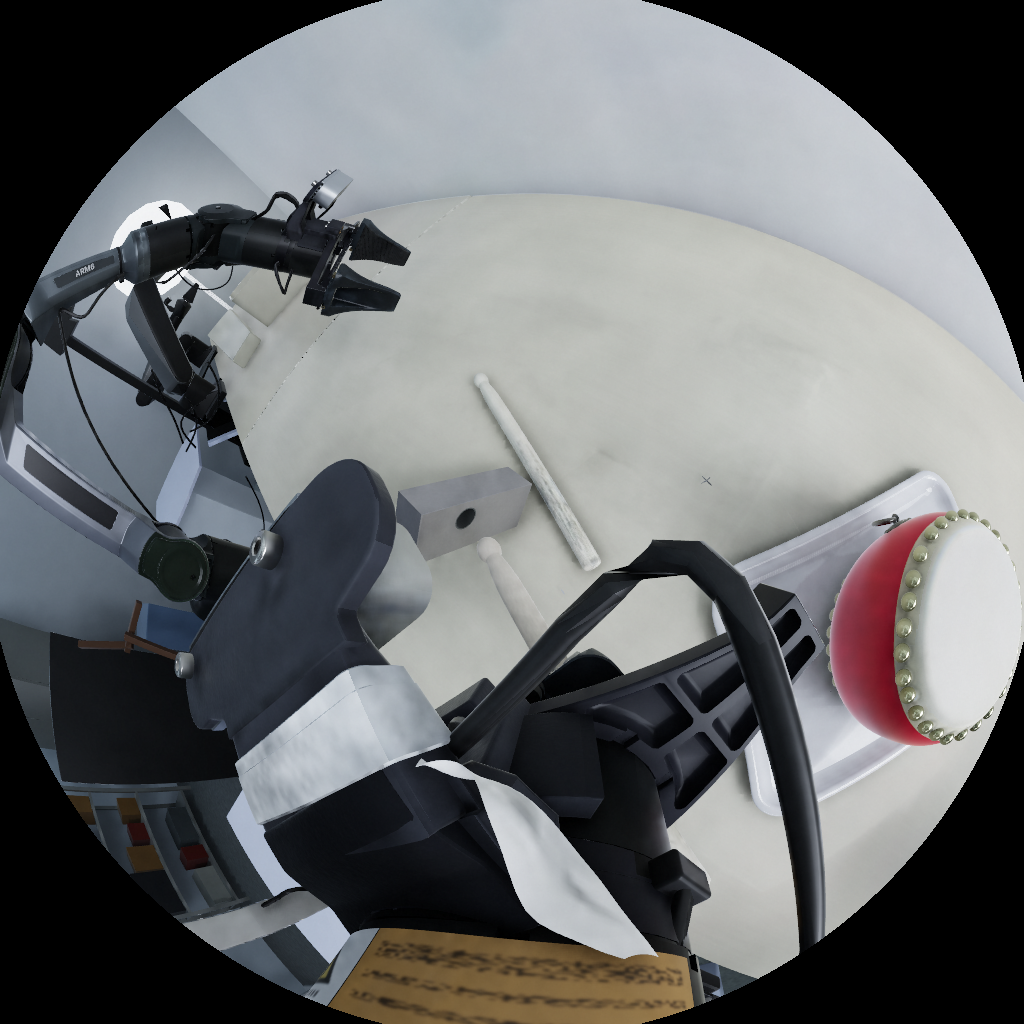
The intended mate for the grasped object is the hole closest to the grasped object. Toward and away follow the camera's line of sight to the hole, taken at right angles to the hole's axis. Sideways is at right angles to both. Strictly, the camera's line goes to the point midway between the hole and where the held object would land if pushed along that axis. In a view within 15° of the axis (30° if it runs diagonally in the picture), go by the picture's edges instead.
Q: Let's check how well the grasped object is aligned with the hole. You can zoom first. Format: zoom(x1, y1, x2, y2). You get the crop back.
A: zoom(400, 470, 550, 620)
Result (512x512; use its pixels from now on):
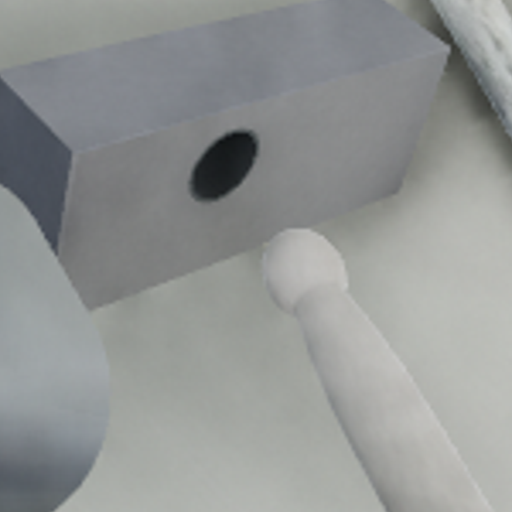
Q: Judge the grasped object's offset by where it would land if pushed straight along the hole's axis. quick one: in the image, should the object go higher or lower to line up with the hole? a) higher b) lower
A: a
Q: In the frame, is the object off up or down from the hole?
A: down
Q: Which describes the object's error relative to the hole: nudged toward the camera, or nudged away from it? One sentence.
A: It's nudged away from the camera.
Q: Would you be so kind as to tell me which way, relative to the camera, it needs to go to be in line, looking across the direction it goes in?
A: Toward the camera
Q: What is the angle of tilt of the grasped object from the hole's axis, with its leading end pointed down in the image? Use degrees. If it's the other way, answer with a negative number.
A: -14
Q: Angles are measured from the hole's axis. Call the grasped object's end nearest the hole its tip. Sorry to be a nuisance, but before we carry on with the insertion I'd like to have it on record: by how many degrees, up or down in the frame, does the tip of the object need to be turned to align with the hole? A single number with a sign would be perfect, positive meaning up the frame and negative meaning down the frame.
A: -14°
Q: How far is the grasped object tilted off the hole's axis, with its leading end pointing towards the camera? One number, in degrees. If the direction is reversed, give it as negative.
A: -14
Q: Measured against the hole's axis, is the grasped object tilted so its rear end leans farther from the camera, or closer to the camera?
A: Closer
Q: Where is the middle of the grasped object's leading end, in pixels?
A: [284, 239]
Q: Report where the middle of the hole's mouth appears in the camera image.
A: [224, 166]
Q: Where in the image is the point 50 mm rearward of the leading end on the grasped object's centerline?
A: [398, 441]
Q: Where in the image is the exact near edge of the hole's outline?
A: [208, 150]
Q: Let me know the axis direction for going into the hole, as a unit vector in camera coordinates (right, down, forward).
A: [-0.69, -0.55, 0.48]
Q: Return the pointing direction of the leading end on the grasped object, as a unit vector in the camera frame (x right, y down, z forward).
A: [-0.42, -0.61, 0.67]
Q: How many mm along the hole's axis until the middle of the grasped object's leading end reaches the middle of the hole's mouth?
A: 18.9 mm
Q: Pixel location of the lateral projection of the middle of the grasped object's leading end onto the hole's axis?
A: [288, 222]
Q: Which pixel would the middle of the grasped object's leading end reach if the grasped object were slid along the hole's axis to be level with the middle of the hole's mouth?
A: [221, 182]
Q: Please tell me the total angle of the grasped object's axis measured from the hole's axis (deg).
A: 19 degrees
